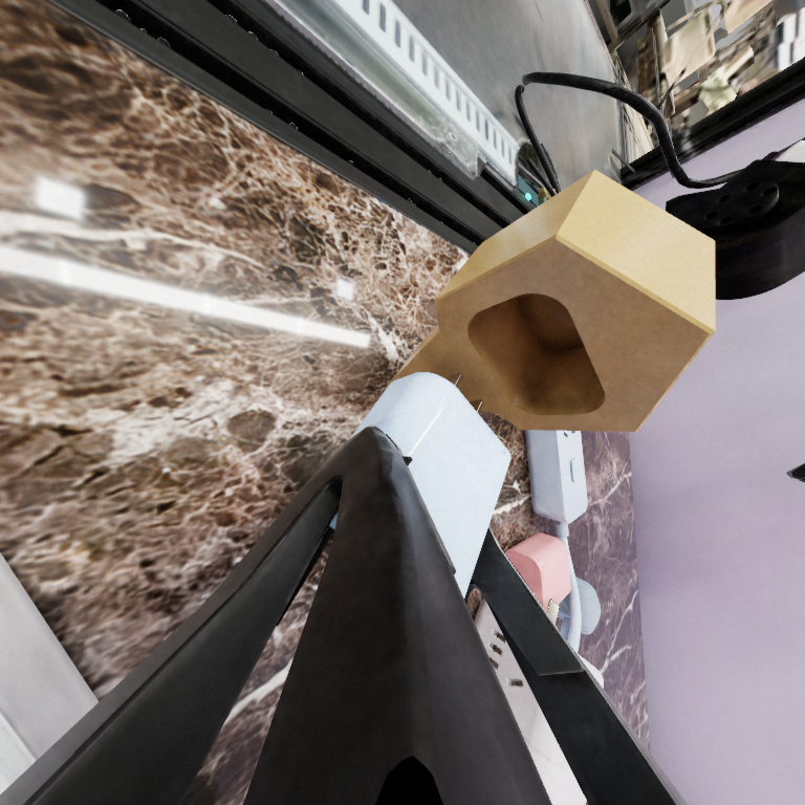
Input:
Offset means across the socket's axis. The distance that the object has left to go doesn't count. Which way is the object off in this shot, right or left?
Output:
It's off to the left.
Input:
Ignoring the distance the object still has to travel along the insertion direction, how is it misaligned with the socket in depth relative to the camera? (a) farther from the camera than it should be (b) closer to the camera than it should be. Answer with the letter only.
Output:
a
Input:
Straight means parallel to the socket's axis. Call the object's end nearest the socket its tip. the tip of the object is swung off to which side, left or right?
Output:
left
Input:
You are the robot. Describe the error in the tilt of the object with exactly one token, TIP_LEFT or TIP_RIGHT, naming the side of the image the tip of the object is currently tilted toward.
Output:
TIP_LEFT
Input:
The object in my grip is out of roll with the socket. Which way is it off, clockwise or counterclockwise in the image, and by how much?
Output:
Counterclockwise, by 3°.
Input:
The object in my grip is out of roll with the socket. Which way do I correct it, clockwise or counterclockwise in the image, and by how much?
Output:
Clockwise, by 3°.
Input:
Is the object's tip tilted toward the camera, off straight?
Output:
No.
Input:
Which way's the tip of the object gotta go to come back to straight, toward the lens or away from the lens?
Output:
Toward
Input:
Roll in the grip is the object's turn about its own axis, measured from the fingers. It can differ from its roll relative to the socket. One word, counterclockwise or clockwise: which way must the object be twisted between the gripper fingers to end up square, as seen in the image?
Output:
clockwise
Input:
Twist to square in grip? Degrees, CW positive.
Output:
+4°
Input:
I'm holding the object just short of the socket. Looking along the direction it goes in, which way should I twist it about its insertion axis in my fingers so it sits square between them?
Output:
Clockwise
